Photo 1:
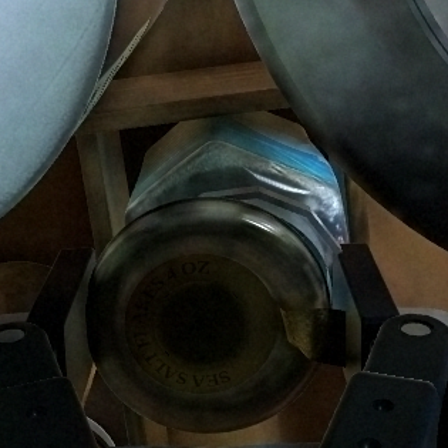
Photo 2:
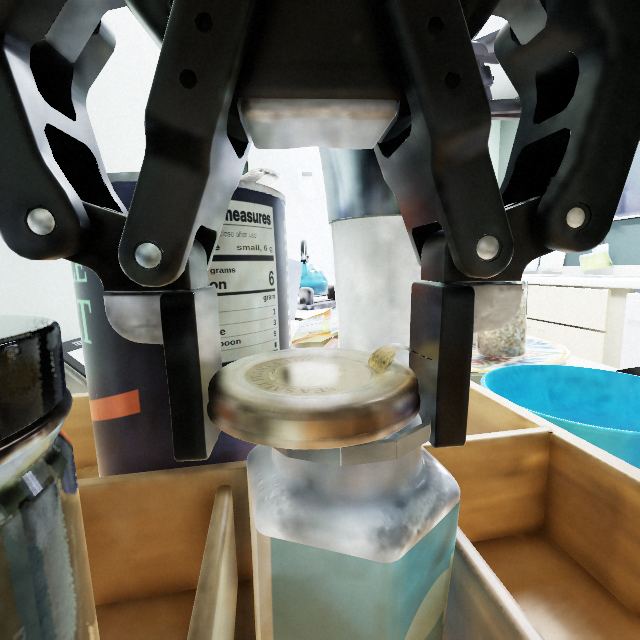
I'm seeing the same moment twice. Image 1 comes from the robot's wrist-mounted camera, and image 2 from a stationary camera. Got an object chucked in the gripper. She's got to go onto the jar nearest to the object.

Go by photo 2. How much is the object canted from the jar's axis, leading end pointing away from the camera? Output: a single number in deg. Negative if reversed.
0
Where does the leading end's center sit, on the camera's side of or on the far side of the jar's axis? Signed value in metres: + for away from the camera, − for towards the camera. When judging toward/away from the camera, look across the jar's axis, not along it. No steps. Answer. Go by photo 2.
-0.0033
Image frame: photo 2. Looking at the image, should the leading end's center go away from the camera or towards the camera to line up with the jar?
Away
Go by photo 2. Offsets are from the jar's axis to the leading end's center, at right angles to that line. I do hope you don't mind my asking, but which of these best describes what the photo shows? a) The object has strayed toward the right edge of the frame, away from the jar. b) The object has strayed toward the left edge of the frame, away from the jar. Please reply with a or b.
b
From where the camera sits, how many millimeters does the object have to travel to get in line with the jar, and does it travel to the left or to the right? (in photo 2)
7.2 mm, to the right
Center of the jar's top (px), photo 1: (244, 293)
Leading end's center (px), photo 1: (208, 312)
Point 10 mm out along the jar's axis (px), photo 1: (245, 314)
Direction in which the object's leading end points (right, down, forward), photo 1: [-0.01, -0.25, 0.97]
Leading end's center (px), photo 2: (314, 397)
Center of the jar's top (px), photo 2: (343, 403)
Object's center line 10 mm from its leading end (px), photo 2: (313, 357)
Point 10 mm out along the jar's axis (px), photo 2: (342, 365)
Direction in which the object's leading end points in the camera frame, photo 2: [0.02, 0.99, 0.16]
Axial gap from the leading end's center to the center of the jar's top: 0.0030 m
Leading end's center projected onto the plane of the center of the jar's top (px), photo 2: (314, 409)
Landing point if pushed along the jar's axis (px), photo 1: (208, 305)
